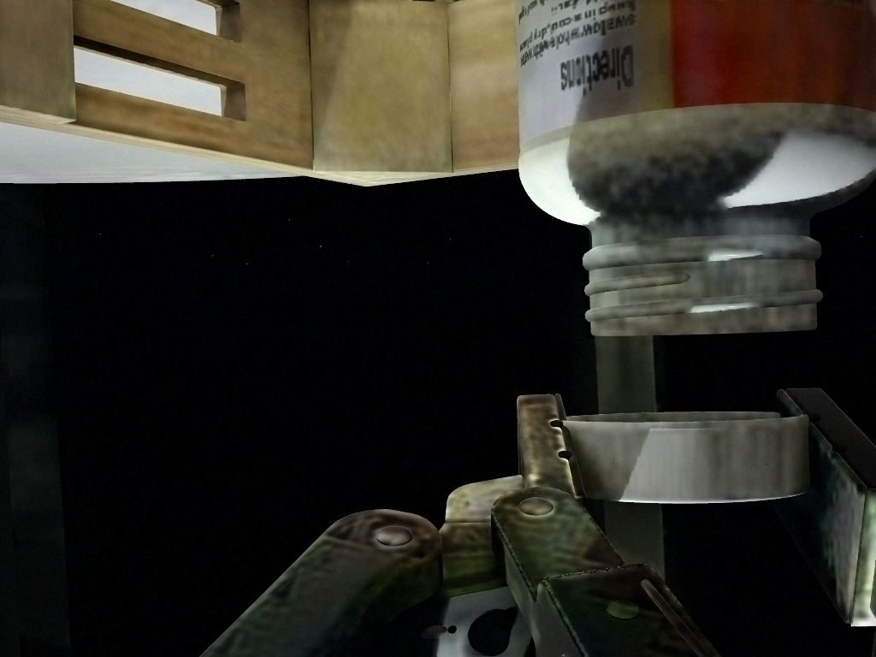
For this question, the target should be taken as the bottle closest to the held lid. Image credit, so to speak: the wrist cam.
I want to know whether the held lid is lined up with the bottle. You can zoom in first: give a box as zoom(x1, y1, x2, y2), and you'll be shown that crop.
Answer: zoom(346, 120, 876, 650)
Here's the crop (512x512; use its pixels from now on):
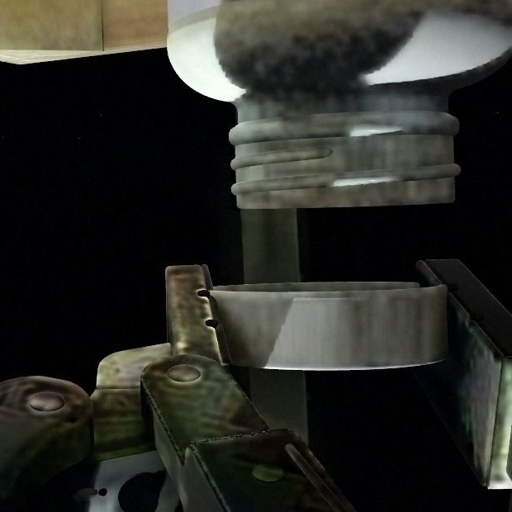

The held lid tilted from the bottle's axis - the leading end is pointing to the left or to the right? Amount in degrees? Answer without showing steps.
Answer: 0°

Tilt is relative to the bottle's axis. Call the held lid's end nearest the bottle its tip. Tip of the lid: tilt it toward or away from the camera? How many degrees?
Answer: Toward, 3°

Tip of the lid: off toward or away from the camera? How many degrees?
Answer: Away, 3°
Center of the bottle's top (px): (343, 205)
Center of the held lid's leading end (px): (319, 286)
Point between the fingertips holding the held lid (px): (307, 314)
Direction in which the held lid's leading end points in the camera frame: [-0.03, -1.00, 0.05]
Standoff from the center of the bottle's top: 13 mm
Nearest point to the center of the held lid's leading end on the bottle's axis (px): (345, 286)
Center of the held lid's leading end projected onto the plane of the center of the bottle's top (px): (316, 205)
